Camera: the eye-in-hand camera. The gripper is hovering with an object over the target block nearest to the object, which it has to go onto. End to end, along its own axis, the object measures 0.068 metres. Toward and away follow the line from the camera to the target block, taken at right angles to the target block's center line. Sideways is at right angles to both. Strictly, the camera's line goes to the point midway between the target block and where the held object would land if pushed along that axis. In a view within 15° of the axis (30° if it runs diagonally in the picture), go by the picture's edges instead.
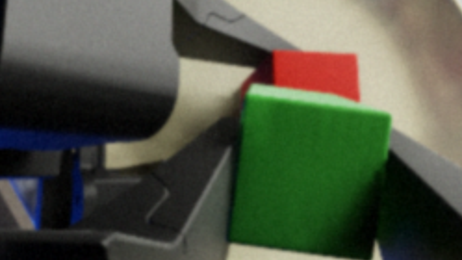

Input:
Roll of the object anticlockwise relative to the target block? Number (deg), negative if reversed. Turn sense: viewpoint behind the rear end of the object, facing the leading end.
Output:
-7
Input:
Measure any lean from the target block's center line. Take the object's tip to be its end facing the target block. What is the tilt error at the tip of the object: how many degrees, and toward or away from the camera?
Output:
17° away from the camera
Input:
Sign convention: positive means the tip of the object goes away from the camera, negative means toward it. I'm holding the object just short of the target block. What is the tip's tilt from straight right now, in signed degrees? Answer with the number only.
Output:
17
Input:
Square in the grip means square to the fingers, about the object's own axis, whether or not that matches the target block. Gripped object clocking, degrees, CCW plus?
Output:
-6°
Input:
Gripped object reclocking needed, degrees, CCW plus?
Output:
+6°
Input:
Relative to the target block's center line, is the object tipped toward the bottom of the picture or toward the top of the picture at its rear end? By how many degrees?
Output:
7° down
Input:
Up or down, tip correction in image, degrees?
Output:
Down 7°
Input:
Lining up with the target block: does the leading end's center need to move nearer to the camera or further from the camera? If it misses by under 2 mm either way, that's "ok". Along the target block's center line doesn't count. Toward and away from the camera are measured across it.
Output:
Further
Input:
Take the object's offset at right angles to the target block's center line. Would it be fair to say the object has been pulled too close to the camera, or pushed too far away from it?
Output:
pulled
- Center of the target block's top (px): [318, 95]
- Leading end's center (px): [287, 132]
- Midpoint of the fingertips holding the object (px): [294, 140]
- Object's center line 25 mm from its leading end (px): [292, 143]
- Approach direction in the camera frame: [-0.20, 0.21, 0.96]
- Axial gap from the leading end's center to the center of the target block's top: 6.1 mm
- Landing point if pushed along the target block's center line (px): [282, 134]
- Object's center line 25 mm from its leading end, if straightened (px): [312, 122]
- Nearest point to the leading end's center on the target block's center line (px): [324, 92]
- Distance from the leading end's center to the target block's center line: 18.8 mm
